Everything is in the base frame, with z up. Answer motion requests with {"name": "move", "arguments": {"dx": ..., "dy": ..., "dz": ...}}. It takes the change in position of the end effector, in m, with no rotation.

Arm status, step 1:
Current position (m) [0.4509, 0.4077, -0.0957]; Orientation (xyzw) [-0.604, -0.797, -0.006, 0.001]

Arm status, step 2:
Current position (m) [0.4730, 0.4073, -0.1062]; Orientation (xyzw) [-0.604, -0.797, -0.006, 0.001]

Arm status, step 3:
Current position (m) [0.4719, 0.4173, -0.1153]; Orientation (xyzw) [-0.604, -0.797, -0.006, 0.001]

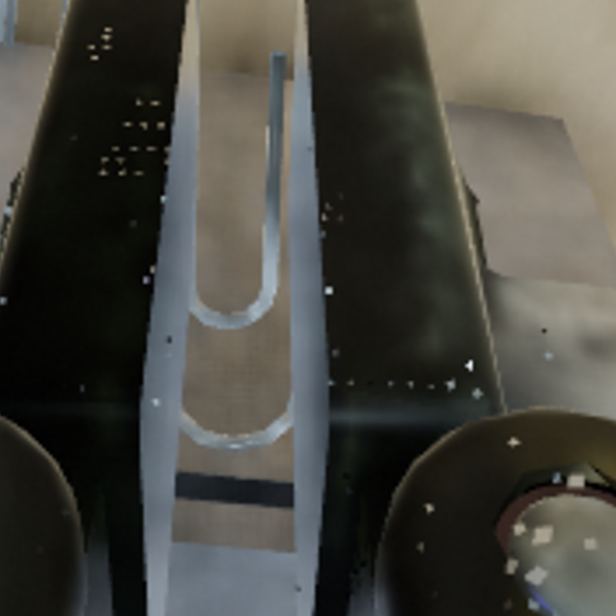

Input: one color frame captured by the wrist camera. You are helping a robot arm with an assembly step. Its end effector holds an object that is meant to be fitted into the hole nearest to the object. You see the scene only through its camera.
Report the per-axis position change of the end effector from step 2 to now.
[-0.0011, 0.0100, -0.0091]
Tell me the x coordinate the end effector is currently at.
0.4719
